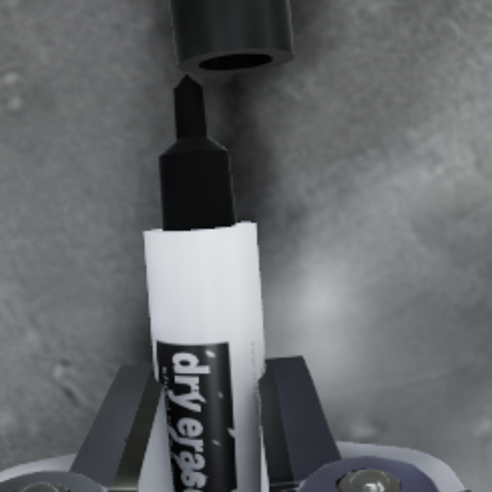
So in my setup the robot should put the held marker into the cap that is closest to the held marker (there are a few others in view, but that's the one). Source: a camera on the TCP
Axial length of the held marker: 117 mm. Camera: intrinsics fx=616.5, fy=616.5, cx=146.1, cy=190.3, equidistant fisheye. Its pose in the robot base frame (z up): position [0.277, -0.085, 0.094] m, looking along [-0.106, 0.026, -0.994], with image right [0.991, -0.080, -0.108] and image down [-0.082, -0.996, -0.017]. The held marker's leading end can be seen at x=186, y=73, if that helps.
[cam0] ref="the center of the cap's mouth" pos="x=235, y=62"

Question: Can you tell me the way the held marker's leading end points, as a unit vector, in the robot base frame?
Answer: [0.00, 1.00, 0.01]
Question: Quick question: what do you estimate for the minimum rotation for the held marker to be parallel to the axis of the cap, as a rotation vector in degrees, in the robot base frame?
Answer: [0, 0, 0]
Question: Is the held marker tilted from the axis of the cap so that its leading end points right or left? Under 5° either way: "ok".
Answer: ok
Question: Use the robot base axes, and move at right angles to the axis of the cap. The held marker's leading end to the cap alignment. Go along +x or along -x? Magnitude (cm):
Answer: +x, 0.69 cm
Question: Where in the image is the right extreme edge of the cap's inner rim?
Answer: x=273, y=59
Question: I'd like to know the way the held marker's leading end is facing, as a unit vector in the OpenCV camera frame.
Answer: [-0.08, -1.00, 0.01]
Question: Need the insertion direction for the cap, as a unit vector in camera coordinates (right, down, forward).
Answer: [-0.08, -1.00, 0.01]
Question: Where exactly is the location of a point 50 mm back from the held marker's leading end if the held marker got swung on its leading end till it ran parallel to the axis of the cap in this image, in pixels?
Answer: x=213, y=430
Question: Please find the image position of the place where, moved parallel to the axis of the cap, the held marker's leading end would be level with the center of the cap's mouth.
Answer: x=185, y=64
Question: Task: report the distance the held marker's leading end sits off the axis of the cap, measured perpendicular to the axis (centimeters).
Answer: 0.71 cm
